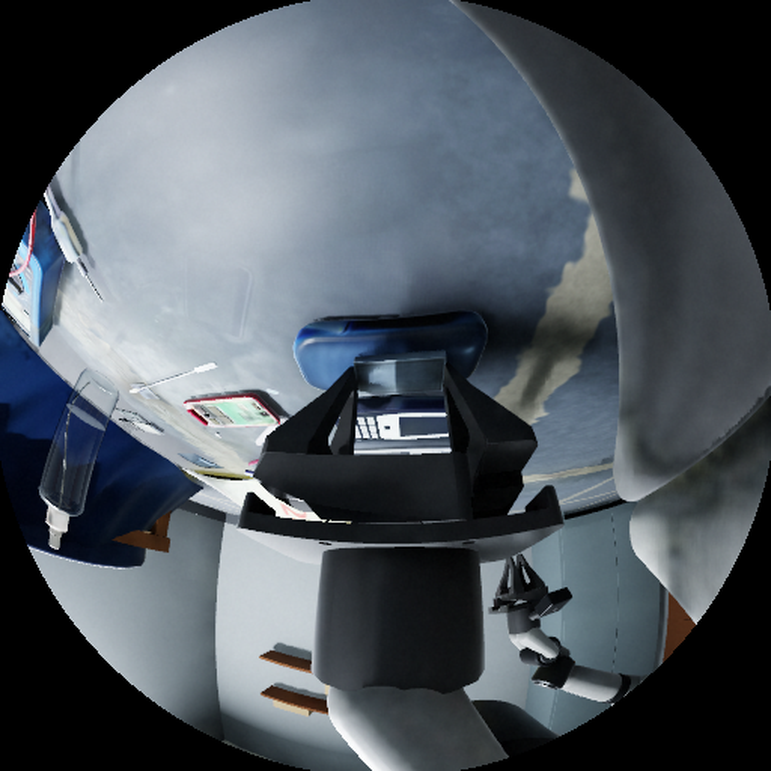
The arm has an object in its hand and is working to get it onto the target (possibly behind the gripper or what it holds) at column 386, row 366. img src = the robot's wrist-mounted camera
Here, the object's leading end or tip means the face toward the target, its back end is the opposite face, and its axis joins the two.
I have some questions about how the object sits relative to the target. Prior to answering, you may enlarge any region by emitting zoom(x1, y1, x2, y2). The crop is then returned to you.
zoom(250, 120, 630, 500)
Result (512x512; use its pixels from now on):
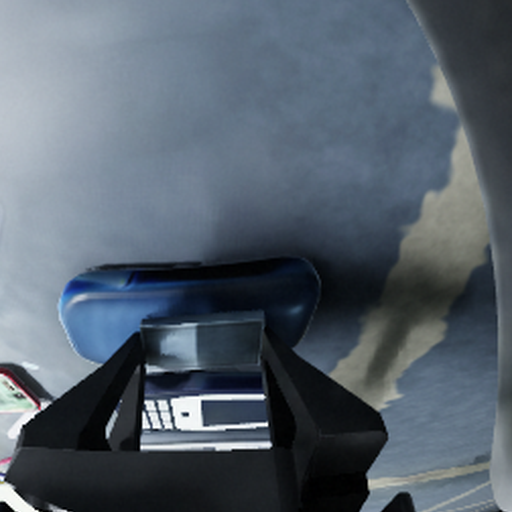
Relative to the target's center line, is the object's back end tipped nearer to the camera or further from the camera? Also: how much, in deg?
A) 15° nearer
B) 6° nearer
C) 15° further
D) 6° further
B
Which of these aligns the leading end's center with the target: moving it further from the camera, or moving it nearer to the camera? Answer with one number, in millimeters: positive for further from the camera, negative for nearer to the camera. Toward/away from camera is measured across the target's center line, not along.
0
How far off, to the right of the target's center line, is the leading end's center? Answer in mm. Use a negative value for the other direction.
+7
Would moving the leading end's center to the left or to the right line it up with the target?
Left
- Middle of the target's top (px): (184, 332)
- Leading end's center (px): (201, 338)
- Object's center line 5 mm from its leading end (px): (201, 347)
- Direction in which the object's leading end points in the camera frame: [0.03, -0.76, 0.64]
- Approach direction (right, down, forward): [0.03, -0.83, 0.56]
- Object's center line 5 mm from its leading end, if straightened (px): (201, 347)
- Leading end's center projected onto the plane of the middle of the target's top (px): (201, 333)
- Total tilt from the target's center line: 6°
